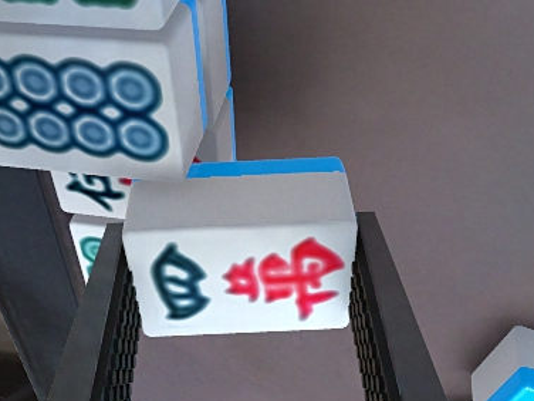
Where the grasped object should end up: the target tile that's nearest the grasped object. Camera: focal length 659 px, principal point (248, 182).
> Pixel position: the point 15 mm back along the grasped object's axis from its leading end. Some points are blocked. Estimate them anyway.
(242, 253)
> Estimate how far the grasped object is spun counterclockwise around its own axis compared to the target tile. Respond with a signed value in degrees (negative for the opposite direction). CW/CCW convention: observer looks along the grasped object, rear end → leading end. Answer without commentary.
1
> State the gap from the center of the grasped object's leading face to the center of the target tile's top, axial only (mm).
12
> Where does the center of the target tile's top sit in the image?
(131, 176)
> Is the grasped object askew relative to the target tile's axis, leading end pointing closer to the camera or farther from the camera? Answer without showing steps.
Farther
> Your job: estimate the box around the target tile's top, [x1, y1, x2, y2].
[31, 114, 223, 233]
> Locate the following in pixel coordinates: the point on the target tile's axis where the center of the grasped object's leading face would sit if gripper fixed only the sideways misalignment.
(117, 203)
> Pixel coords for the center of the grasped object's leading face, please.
(241, 212)
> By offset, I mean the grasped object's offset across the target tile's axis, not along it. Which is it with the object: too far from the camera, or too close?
Too close to the camera, 14 mm.
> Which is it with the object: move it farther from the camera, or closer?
Move it farther from the camera, 14 mm.
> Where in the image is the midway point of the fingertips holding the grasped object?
(242, 249)
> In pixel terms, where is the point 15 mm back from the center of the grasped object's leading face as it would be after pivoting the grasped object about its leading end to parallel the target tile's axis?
(229, 253)
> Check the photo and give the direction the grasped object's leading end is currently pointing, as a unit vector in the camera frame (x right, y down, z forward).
[-0.02, -0.63, 0.77]
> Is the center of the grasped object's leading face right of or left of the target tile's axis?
Right
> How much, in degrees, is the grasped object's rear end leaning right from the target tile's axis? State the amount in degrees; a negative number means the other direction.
11
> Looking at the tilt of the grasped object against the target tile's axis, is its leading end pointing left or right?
Left
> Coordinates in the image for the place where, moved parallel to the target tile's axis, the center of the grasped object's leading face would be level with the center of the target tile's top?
(249, 183)
